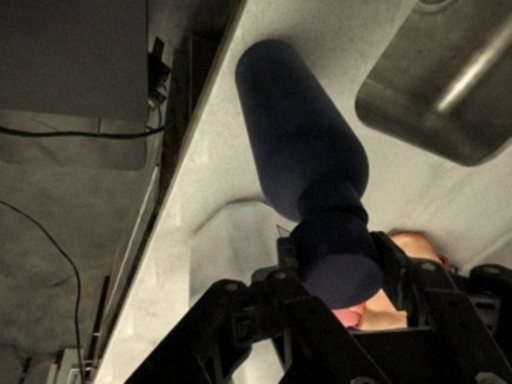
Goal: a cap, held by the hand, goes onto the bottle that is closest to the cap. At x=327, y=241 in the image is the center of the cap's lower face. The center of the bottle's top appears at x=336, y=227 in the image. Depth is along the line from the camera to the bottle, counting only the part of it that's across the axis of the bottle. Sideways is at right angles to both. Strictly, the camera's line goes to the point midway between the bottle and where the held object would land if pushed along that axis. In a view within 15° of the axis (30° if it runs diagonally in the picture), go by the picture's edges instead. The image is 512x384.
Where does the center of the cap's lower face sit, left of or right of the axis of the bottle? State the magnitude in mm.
Left, 7.4 mm
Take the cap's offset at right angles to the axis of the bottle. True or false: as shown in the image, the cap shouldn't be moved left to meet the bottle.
True
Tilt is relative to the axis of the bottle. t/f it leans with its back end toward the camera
true
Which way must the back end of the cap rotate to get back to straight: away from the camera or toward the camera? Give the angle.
Away from the camera, 7°
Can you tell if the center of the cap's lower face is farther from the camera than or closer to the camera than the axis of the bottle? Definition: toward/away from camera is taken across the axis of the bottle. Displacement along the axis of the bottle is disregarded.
Closer
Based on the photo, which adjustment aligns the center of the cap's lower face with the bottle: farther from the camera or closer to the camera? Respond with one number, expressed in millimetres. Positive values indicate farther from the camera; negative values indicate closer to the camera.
7.1
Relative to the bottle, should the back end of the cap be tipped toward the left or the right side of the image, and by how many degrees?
Toward the right side, 5 degrees
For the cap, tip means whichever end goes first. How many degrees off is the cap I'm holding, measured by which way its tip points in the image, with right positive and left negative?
5°
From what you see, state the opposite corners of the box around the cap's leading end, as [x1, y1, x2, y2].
[287, 210, 368, 267]
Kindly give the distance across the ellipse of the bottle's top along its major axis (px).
66 px
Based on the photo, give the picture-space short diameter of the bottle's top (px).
40 px
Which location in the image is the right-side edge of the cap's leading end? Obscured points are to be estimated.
x=367, y=229
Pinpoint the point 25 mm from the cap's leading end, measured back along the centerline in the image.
x=337, y=280
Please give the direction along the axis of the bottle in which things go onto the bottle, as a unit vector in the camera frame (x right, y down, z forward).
[-0.15, -0.66, 0.73]
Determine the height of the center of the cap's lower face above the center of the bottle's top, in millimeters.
11.7 mm
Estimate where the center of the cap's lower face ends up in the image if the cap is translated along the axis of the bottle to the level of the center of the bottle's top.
x=321, y=224
